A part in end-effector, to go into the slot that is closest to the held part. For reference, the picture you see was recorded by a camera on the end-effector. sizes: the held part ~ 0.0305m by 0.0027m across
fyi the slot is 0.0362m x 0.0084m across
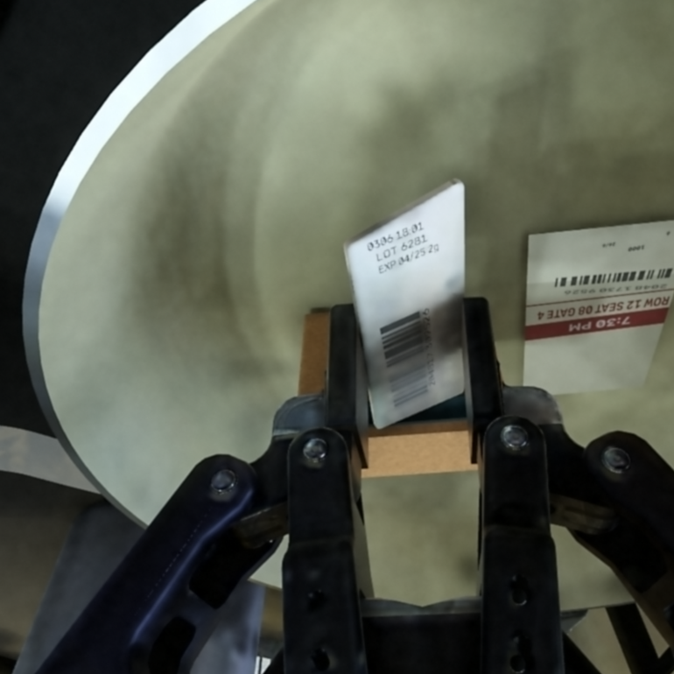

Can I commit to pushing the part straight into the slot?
Not yet. Turn the part 23.8° clockwise, as seen from its tail end. Then slide it straight in.
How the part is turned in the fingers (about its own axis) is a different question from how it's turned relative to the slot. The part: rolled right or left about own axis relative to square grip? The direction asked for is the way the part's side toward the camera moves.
right
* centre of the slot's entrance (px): [422, 410]
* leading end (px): [420, 408]
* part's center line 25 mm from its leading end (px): [417, 353]
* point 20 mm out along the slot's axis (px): [421, 366]
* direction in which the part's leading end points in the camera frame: [0.07, 0.63, 0.77]
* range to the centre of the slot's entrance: 16.5 cm
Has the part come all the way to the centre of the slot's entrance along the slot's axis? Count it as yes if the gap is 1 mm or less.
yes
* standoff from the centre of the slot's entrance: 0.8 mm
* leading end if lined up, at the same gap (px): [422, 408]
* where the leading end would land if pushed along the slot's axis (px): [420, 410]
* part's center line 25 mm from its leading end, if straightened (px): [418, 352]
